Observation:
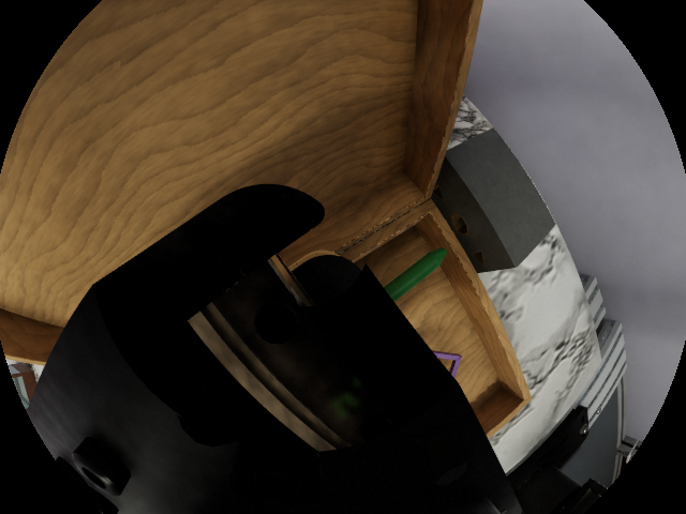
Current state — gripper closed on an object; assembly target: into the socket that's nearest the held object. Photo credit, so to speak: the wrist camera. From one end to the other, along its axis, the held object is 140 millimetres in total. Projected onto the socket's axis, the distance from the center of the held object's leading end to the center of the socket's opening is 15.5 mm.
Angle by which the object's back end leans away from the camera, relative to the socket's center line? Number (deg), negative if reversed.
1
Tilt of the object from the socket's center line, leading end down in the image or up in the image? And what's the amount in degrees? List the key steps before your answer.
Leading end at (444, 250)
30 mm back along its center line: (399, 286)
If it were straight, that would be at (397, 283)
The difference has a component of 3.5 px down in the image
At about 2.08 px/mm, that's 3.5 / 2.08 = 1.7 mm
Its back end leans asin(1.7 / 30) = 3° that way, so its leading end points up in the image
Final answer: up, 3°
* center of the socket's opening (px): (459, 224)
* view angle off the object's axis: 65°
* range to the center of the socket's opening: 13.3 cm
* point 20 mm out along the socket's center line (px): (431, 243)
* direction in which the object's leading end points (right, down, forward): [0.81, -0.57, 0.09]
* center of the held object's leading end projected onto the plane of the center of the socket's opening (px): (464, 235)
